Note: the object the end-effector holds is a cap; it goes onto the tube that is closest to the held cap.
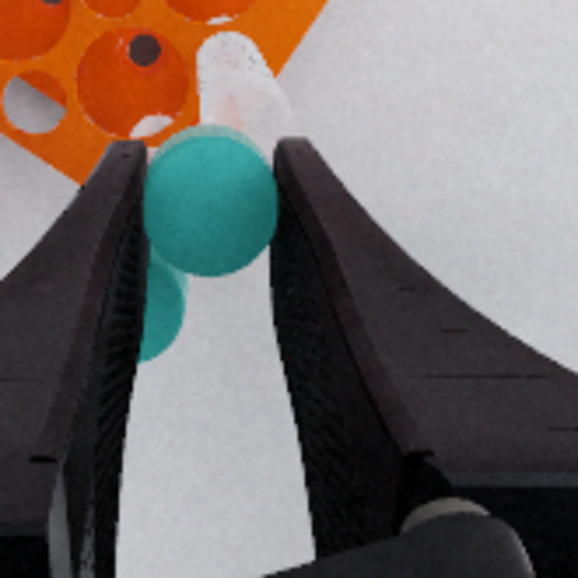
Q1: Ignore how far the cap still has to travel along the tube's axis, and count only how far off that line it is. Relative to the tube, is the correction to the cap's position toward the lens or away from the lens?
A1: Toward the lens
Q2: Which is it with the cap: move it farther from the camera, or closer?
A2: Move it closer to the camera, 5.3 mm.
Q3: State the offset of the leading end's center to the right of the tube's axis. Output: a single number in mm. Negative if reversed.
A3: -8.1
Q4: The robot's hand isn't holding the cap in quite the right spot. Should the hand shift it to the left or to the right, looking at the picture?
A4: It should shift it to the right.
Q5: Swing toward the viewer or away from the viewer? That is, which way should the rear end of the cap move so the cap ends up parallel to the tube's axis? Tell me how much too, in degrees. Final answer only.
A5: 9° away
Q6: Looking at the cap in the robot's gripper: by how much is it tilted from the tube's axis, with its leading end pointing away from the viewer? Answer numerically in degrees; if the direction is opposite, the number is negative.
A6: 9
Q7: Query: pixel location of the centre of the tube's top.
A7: (249, 131)
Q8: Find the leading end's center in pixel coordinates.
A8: (208, 191)
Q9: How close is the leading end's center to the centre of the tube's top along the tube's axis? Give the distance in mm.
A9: 10.7 mm
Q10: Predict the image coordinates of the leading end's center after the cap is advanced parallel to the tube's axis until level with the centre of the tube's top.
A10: (207, 168)
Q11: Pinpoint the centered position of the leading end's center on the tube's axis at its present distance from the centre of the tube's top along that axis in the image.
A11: (254, 151)
